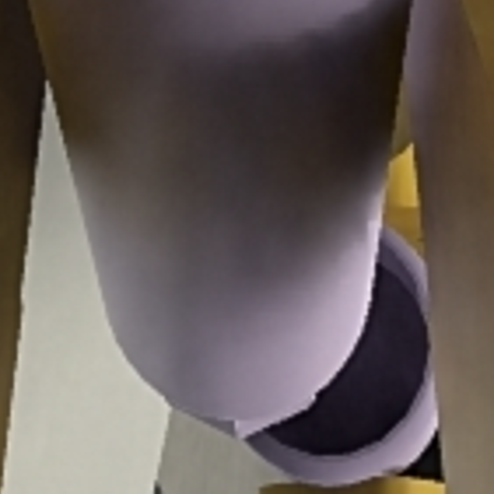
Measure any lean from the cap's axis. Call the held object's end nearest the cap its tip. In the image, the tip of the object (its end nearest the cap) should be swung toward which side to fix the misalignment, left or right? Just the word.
right

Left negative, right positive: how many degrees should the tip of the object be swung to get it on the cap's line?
7°

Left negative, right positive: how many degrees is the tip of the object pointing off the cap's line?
-7°

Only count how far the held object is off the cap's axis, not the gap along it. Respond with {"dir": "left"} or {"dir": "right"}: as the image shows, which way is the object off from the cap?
{"dir": "left"}

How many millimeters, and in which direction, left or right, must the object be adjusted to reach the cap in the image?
7.0 mm, right

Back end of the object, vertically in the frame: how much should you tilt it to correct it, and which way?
6°, down
